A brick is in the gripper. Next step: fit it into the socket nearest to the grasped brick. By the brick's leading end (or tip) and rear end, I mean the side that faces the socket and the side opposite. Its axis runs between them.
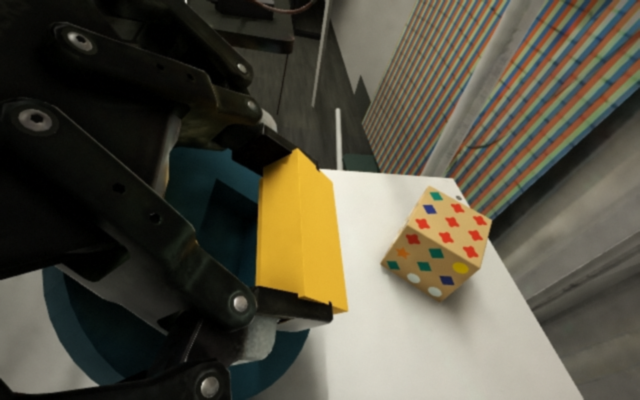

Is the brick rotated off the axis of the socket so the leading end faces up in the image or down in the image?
Up
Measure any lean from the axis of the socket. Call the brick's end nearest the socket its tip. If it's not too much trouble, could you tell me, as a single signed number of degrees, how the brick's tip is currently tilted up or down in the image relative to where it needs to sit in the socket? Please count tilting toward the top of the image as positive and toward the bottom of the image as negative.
+7°
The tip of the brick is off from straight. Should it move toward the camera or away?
away
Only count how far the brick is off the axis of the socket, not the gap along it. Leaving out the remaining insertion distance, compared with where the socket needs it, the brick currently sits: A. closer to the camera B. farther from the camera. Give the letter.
B
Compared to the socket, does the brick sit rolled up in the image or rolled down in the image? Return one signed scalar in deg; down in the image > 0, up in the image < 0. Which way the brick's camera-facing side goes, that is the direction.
9
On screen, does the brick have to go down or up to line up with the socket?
Up
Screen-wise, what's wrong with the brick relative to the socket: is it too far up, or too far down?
It's too far down on the screen.
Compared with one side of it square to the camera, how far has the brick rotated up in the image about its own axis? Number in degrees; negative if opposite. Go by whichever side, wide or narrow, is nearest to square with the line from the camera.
30
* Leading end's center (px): (276, 242)
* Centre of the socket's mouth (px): (229, 247)
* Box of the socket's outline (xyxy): [174, 178, 265, 328]
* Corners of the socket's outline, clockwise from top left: (216, 178), (265, 209), (246, 328), (174, 306)
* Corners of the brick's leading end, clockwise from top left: (258, 175), (291, 199), (295, 314), (254, 303)
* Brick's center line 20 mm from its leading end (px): (314, 229)
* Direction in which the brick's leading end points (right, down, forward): [-0.86, 0.33, 0.40]
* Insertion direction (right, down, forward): [-0.75, 0.41, 0.51]
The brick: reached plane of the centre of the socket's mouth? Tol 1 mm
No
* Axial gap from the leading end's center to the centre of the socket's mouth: 20.4 mm
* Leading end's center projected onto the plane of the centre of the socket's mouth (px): (247, 256)
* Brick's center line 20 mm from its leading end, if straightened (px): (309, 225)
